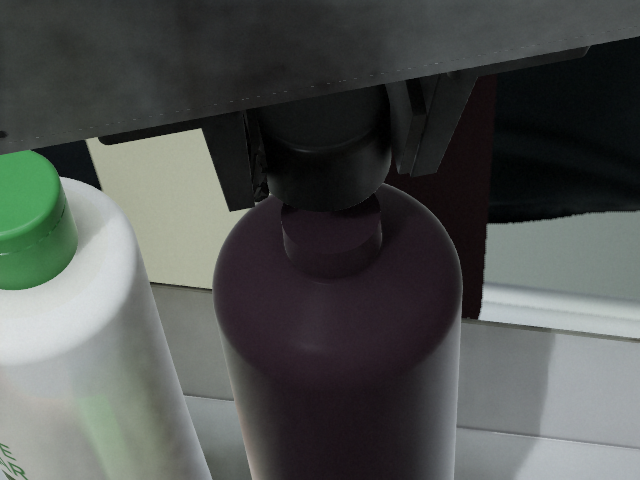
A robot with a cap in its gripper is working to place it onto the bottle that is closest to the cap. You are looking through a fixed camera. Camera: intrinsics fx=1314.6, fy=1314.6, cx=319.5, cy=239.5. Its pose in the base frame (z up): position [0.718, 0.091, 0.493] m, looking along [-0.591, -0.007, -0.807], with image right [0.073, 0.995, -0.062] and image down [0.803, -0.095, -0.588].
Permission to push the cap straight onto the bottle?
Not yet. Swing the cap's top 2° away from the viewer, pivoting on its leading end. Move the cap 6 mm toward the viewer. Then push it straight on.
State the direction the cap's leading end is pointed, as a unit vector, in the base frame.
[-0.04, 0.00, -1.00]
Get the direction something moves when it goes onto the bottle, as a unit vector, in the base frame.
[0.00, 0.00, -1.00]
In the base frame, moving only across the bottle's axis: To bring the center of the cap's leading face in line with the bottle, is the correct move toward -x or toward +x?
+x
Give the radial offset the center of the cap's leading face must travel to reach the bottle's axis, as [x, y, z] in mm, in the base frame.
[5.5, 0.3, 0.0]
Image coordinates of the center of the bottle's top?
[330, 213]
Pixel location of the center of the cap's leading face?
[324, 157]
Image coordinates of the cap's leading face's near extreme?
[329, 212]
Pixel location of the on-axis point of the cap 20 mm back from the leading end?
[319, 107]
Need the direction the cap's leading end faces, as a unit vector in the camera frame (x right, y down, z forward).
[0.06, 0.56, 0.83]
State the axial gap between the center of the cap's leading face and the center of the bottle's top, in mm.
16 mm
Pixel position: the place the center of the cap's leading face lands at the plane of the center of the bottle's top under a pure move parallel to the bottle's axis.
[327, 196]
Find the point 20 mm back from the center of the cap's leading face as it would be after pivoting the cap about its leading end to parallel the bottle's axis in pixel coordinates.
[319, 104]
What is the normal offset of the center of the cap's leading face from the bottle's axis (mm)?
6 mm
